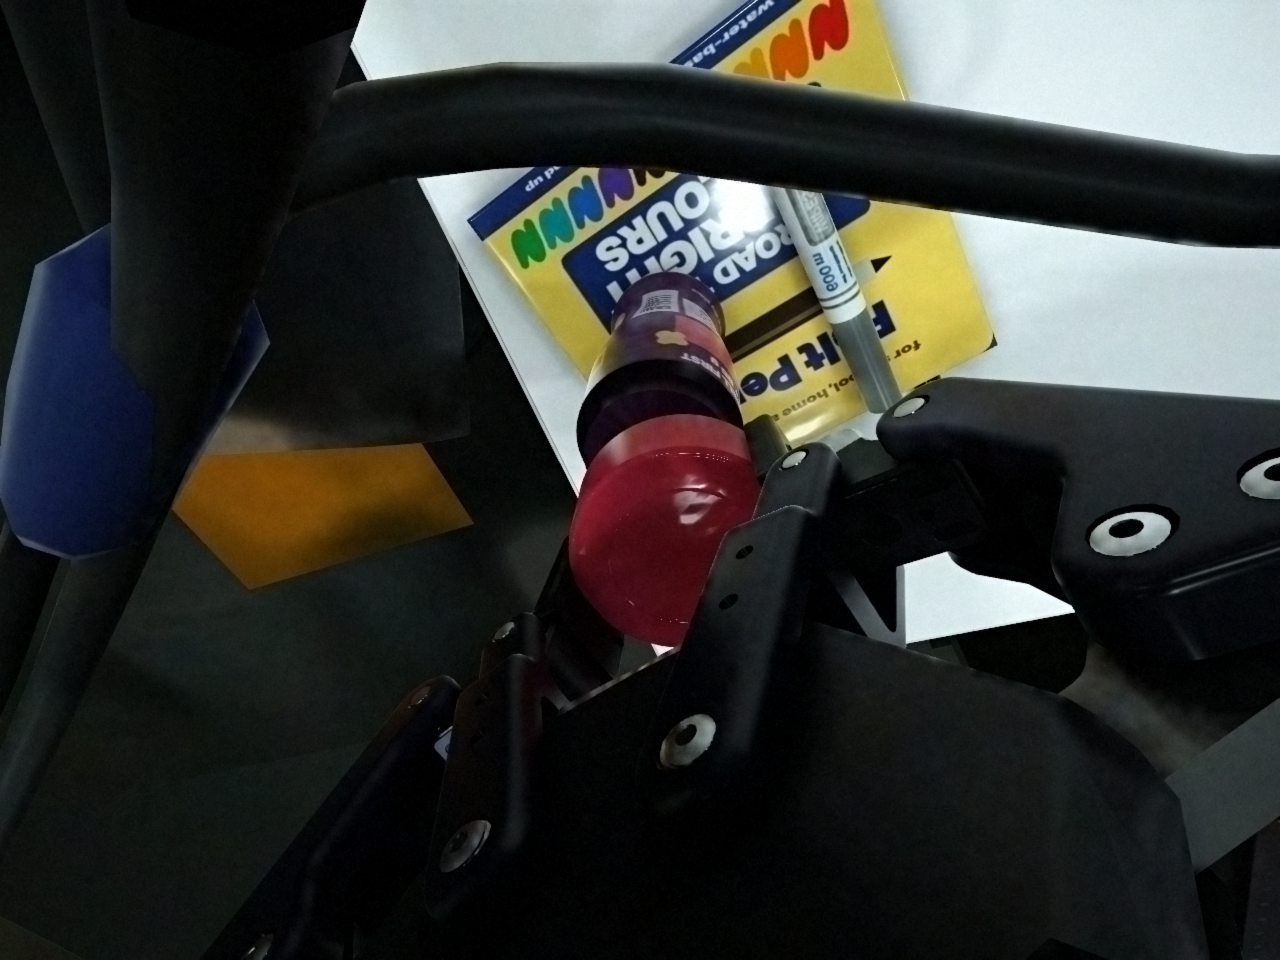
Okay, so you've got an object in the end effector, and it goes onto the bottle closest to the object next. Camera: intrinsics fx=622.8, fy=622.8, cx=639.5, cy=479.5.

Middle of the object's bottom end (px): [681, 512]
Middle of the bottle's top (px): [657, 458]
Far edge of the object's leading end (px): [677, 598]
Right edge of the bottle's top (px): [733, 461]
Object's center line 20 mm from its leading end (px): [685, 557]
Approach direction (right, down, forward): [0.07, -0.55, 0.83]
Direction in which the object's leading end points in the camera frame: [0.02, -0.42, 0.91]
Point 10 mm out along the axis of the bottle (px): [656, 477]
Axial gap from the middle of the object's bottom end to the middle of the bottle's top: 2.93 cm
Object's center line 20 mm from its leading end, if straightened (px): [680, 568]
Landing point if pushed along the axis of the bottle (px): [682, 449]
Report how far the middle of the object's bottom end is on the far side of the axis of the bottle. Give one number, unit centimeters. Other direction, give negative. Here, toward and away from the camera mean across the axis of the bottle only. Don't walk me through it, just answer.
-0.31
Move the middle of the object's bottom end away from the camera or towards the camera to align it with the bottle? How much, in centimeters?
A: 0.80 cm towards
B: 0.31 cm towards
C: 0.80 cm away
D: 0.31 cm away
D
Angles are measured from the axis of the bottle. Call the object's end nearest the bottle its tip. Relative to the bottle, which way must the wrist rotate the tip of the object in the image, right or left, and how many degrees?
Right, 2.2 degrees
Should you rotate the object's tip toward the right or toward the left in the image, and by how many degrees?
Toward the right, 2.2°
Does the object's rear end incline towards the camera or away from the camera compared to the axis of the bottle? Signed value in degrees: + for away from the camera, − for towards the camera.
-8.7
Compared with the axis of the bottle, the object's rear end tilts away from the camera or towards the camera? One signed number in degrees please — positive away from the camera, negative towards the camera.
-8.7
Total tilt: 9.0°
